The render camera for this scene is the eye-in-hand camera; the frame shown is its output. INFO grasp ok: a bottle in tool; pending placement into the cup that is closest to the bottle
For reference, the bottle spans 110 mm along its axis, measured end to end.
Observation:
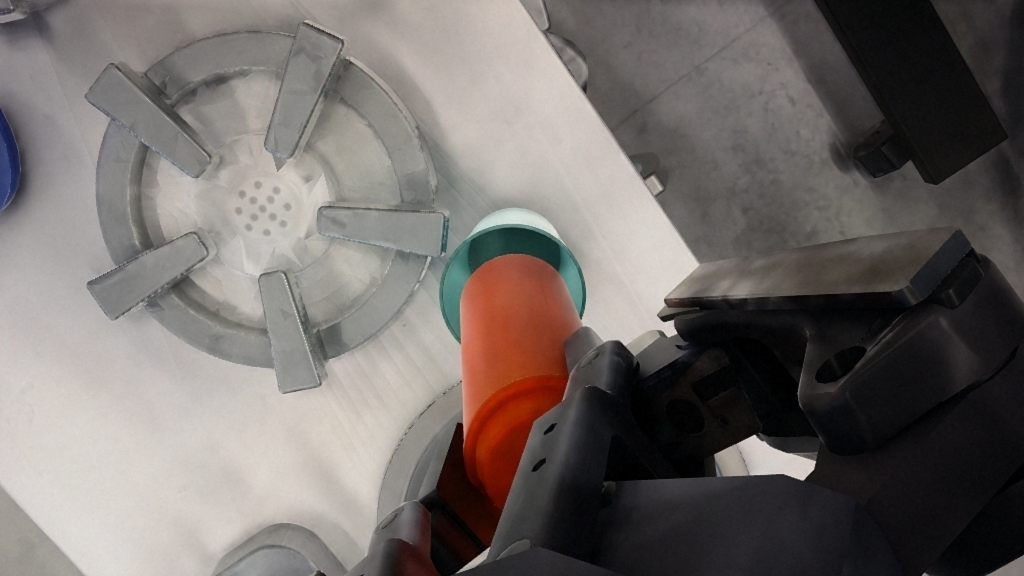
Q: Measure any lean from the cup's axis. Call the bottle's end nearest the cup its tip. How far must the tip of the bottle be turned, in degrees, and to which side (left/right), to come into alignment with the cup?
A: 5 degrees, right

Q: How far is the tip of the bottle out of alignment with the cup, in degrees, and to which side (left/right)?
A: 5 degrees, left
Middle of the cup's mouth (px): [512, 296]
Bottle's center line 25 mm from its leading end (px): [522, 337]
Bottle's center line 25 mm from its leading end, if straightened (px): [514, 327]
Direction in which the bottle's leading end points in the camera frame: [-0.08, -0.35, 0.93]

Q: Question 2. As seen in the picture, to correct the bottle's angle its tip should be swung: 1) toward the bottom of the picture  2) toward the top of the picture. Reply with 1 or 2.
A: 1
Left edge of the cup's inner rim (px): [442, 296]
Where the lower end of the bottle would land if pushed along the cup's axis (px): [515, 296]
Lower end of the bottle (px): [514, 304]
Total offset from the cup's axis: 0.0009 m
